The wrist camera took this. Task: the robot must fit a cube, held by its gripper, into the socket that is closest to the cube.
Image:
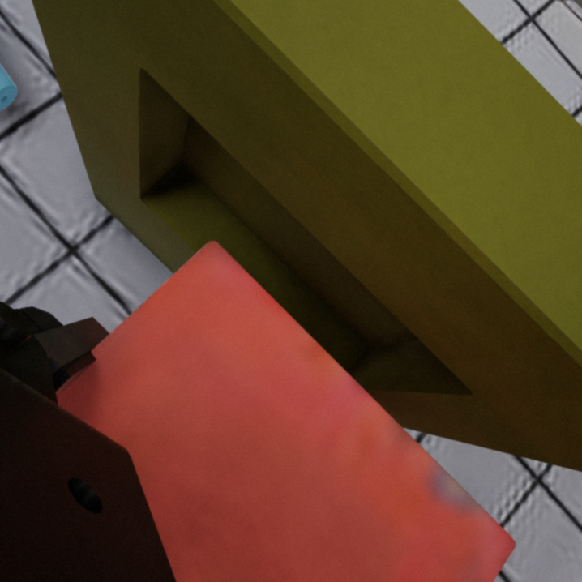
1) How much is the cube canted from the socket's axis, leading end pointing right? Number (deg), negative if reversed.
+1

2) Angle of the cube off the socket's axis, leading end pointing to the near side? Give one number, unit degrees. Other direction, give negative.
-2

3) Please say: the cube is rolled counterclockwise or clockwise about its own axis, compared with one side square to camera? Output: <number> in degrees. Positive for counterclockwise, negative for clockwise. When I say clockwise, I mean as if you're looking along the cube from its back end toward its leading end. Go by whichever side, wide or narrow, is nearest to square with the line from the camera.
-14

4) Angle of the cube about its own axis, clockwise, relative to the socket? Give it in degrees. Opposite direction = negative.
+1

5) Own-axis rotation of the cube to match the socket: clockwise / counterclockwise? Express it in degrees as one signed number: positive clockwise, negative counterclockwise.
-1

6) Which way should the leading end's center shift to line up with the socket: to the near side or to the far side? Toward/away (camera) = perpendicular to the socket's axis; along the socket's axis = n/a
near side

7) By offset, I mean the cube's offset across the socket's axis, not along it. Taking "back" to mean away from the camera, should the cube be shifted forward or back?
forward

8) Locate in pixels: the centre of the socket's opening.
(264, 273)

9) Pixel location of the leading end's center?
(307, 388)

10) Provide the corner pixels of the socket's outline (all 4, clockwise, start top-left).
(133, 58), (486, 405), (334, 387), (140, 199)

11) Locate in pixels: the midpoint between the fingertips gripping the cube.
(214, 515)

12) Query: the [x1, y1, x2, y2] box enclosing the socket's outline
[133, 58, 486, 405]

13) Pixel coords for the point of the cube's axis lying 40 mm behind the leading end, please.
(172, 540)

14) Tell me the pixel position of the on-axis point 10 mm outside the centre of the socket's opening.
(232, 307)

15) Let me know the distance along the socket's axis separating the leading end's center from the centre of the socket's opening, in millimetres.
11 mm

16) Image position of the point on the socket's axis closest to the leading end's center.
(230, 309)

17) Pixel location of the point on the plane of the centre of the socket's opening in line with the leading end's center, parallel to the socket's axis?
(338, 352)

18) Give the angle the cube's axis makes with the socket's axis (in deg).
2°
